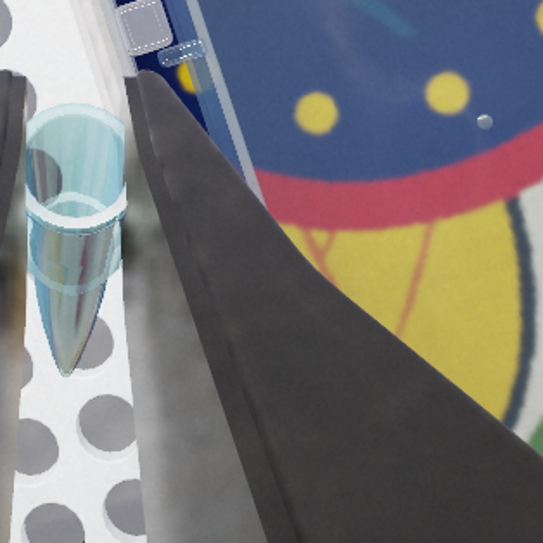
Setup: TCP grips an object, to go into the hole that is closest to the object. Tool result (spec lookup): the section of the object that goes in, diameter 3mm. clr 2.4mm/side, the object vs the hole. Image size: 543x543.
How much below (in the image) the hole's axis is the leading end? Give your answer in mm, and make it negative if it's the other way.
0.9
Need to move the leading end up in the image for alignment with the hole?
Yes
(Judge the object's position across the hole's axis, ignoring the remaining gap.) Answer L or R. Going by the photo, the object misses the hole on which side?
L
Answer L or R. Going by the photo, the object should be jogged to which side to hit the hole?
R
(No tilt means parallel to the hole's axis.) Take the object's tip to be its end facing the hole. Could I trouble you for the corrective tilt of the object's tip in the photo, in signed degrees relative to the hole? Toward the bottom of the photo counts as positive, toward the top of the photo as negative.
-25.3°
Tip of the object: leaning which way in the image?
Left
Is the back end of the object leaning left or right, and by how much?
Right, 4.8°
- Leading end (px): (65, 371)
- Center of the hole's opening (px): (82, 344)
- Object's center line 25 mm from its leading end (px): (68, 319)
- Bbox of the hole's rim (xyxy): [51, 312, 113, 377]
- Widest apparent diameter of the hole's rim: 66 px
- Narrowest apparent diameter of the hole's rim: 61 px
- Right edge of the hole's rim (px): (114, 345)
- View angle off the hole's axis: 13.5 degrees
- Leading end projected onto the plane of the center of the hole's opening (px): (71, 352)
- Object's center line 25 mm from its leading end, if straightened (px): (45, 434)
